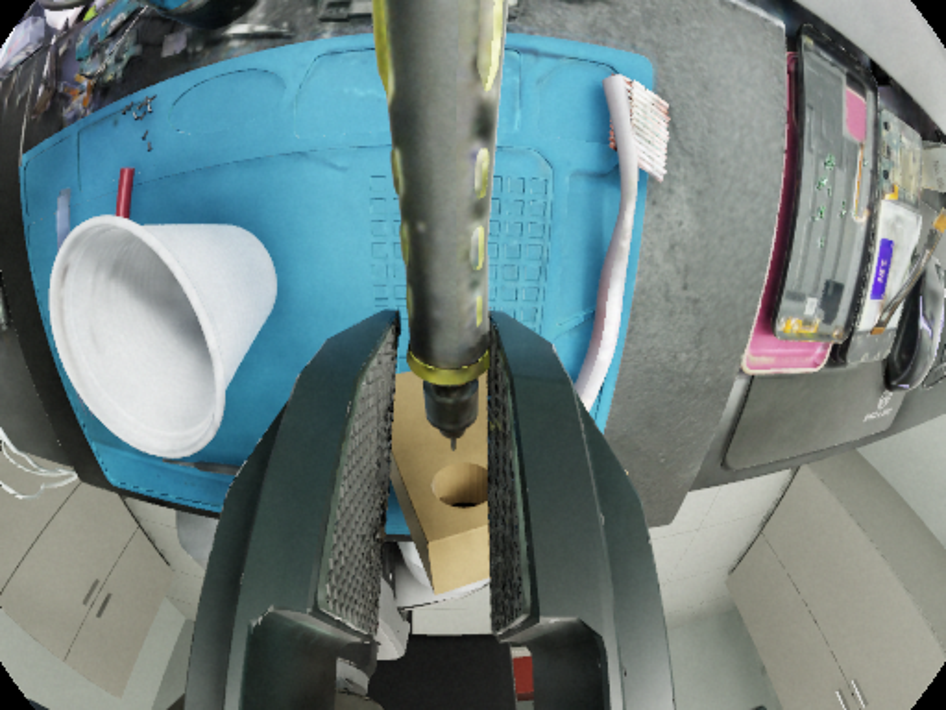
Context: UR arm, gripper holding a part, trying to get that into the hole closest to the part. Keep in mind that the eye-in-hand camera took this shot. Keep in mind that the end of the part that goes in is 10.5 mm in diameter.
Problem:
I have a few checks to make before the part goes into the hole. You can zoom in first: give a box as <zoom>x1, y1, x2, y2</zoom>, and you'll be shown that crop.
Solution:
<zoom>320, 290, 640, 610</zoom>
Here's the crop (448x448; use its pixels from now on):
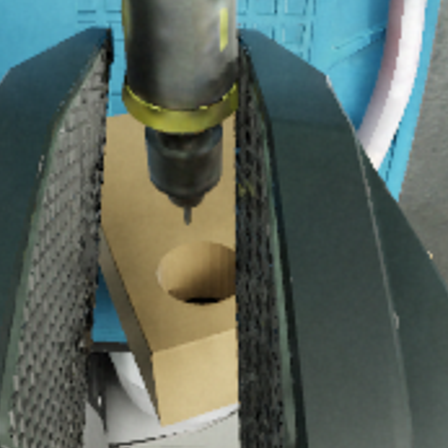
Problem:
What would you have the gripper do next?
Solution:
Tilt the part's tail end 14° farther from the camera, pivoting on its leading end. Move the part 2 mm right. Then push it straight in.
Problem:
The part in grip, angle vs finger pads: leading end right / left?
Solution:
Right
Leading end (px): (187, 223)
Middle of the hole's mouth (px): (202, 271)
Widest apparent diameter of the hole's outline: 91 px
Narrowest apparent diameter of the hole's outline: 63 px
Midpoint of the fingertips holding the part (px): (184, 40)
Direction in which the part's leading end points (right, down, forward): [-0.01, 0.77, 0.64]
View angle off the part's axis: 36°
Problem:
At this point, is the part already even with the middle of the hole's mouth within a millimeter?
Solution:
No
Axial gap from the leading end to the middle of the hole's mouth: 10 mm
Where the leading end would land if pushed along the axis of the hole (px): (189, 269)
